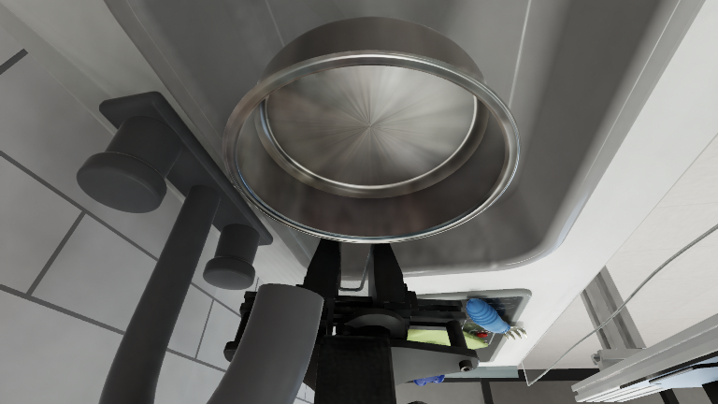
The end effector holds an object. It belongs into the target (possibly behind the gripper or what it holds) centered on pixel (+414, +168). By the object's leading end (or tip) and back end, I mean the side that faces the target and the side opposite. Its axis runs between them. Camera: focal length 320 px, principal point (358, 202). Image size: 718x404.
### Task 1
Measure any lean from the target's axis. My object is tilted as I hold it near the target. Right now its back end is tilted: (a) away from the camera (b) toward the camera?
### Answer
a
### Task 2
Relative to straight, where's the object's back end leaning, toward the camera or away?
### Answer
It's leaning away from the camera.
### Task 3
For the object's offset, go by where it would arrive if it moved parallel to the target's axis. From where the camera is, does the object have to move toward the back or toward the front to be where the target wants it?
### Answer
back
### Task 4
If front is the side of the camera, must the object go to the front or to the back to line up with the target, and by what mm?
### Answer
To the back, 31.2 mm.
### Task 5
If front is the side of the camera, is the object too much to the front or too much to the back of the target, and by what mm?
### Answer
Too much to the front, 31.2 mm.
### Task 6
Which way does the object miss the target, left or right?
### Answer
left
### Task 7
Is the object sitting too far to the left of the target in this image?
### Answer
Yes
